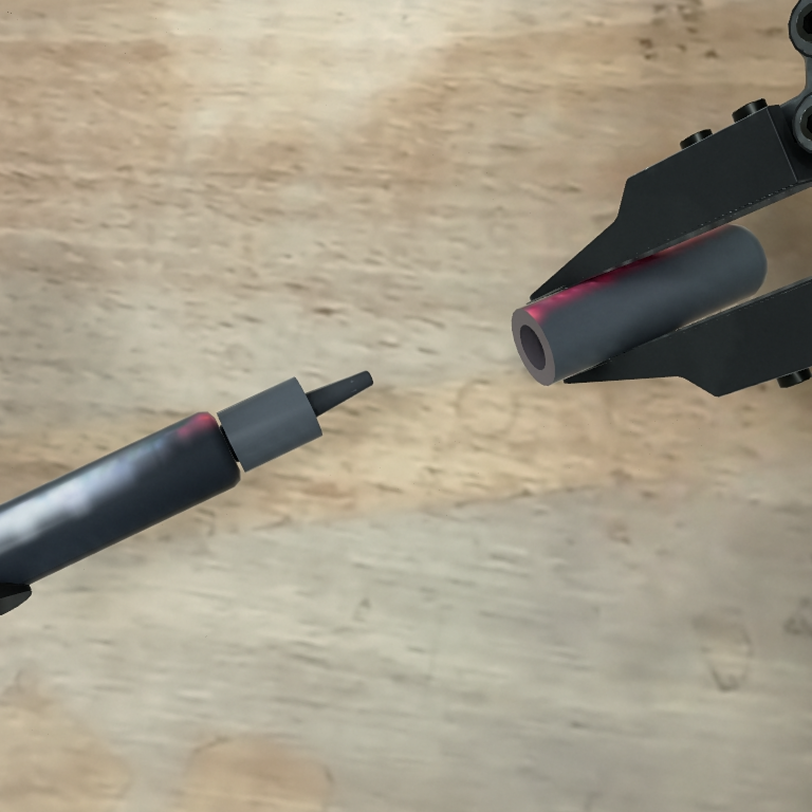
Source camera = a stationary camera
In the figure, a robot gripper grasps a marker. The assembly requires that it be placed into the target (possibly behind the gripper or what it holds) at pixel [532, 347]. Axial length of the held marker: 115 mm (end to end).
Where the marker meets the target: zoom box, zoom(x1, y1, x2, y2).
zoom(160, 160, 640, 640)
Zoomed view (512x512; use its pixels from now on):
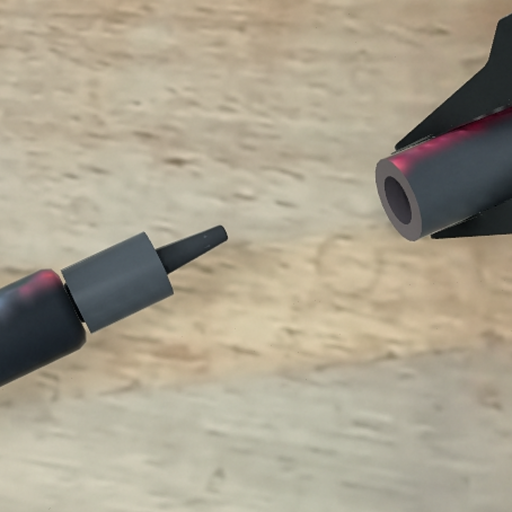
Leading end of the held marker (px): (225, 231)
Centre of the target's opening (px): (397, 200)
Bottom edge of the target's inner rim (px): (407, 224)
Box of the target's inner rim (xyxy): [384, 176, 411, 224]
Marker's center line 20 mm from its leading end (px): (117, 282)
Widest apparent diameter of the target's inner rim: 52 px
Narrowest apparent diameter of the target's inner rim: 20 px
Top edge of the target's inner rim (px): (387, 176)
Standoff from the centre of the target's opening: 29.7 mm
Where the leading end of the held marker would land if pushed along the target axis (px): (377, 168)
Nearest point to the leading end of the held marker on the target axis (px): (243, 266)

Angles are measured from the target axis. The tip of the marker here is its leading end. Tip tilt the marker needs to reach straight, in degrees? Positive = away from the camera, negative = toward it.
+4°

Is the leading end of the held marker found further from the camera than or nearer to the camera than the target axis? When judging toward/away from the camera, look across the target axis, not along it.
Further

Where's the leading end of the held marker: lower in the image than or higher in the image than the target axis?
Higher

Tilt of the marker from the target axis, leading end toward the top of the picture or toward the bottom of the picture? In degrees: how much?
3° up

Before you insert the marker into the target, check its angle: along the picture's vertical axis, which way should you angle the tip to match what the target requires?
Down
